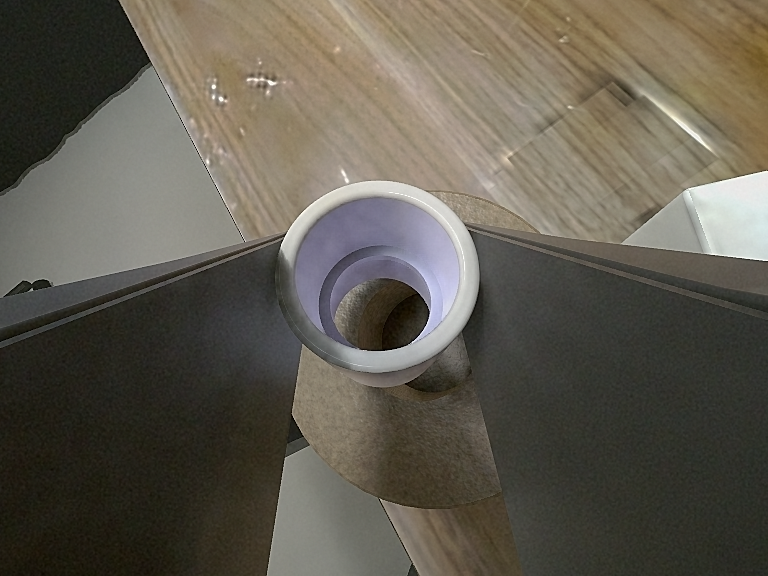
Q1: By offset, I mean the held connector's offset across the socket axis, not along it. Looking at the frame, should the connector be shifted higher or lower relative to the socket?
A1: Lower

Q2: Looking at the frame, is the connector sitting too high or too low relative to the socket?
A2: Too high

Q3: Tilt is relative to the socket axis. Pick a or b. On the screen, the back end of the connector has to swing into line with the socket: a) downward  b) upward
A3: a

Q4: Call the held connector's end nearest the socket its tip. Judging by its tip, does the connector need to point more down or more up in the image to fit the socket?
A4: up

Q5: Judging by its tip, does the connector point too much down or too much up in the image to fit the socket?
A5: down

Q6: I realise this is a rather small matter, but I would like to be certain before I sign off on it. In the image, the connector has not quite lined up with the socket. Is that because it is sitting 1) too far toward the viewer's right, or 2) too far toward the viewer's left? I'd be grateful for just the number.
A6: 2

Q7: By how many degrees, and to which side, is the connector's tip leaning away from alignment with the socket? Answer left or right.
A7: 14 degrees, left
